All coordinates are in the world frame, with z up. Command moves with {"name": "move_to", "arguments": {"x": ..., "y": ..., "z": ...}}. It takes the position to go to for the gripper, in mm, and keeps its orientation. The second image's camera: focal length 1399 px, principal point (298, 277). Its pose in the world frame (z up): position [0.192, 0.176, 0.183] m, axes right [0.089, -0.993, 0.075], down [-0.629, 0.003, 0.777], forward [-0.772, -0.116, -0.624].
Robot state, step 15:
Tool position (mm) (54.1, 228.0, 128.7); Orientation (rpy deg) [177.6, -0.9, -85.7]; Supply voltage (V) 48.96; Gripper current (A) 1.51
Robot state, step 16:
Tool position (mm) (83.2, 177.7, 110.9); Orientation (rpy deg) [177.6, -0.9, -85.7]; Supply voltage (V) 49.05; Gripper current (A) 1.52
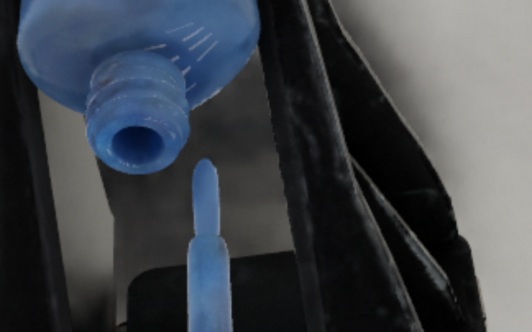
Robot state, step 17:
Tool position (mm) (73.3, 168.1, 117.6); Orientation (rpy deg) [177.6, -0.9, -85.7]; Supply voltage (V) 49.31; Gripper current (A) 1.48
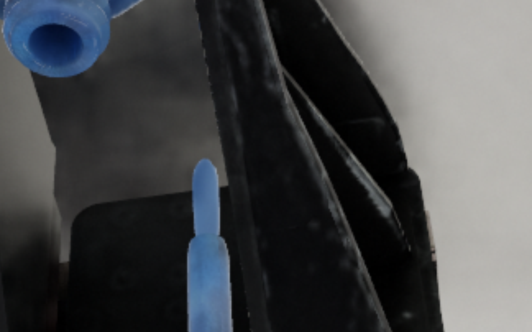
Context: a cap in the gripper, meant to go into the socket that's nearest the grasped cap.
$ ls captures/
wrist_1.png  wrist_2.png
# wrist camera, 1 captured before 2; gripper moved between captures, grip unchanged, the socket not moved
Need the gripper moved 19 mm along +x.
{"name": "move_to", "arguments": {"x": 92.3, "y": 168.1, "z": 117.6}}
